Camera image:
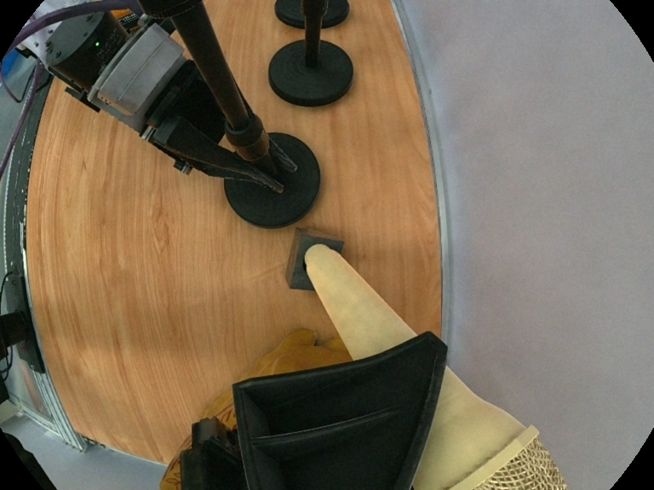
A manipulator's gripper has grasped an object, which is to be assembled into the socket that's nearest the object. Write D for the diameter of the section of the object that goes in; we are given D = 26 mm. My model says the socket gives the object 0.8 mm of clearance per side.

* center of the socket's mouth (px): (317, 263)
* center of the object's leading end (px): (318, 256)
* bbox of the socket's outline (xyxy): [302, 249, 331, 276]
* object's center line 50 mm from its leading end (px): (336, 283)
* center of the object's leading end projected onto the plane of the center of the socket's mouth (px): (316, 255)
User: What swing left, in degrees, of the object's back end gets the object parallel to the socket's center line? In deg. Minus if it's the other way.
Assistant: -1
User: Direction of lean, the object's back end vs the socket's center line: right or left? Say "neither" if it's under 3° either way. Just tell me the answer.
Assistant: neither
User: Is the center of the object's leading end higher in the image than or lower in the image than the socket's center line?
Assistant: higher
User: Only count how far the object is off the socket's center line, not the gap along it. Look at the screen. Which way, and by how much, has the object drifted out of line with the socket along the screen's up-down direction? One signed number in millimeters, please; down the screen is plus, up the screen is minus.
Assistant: -8.2 mm
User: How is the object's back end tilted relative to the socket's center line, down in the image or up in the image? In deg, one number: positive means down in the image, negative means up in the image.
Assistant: 2
